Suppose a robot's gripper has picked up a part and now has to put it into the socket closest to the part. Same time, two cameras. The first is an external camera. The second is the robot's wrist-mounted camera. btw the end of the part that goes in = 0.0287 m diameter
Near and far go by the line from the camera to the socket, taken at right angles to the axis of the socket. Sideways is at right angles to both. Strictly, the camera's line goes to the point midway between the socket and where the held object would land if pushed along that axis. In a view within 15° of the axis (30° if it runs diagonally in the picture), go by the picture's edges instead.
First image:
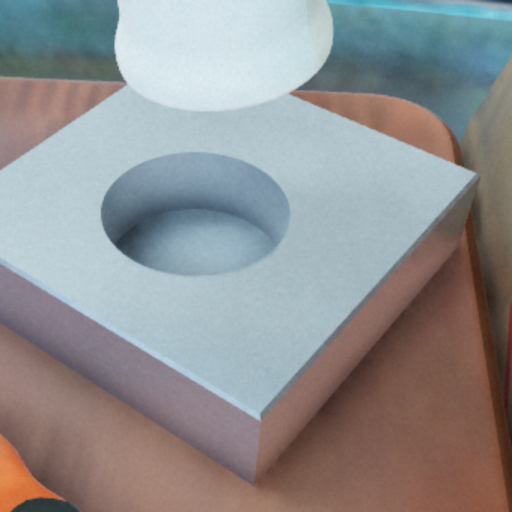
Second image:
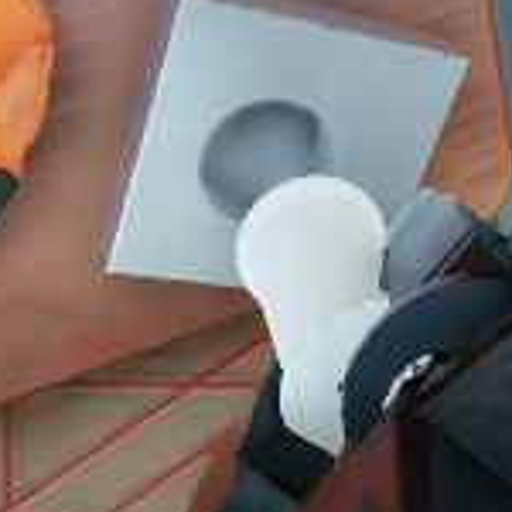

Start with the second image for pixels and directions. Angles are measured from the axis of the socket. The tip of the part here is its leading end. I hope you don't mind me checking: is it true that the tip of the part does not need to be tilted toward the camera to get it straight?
No
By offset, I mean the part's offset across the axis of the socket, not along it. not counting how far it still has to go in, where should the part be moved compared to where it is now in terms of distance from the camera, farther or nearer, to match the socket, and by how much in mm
nearer, 3.6 mm
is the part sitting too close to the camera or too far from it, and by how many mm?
too far from the camera, 3.6 mm
